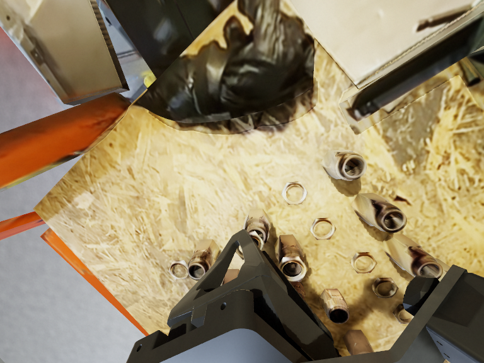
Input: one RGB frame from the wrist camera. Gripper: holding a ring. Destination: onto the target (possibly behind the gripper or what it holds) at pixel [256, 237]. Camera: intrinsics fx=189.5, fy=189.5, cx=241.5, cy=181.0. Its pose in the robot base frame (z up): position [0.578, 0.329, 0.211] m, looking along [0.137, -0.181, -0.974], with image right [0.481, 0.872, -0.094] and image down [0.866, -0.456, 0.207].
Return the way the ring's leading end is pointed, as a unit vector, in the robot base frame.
[-0.18, -0.22, -0.96]
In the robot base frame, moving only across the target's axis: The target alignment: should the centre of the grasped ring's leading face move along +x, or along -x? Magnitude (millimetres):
+x, 0.9 mm
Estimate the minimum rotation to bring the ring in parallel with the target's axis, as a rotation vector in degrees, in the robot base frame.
[13, -11, 0]
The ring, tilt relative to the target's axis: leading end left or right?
Left
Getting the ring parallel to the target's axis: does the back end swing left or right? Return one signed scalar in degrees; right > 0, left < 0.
-16
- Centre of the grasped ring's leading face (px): (248, 244)
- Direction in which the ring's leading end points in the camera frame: [-0.19, -0.25, 0.95]
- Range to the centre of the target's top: 19.0 cm
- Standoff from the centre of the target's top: 9.2 mm
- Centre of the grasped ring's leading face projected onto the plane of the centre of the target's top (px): (249, 239)
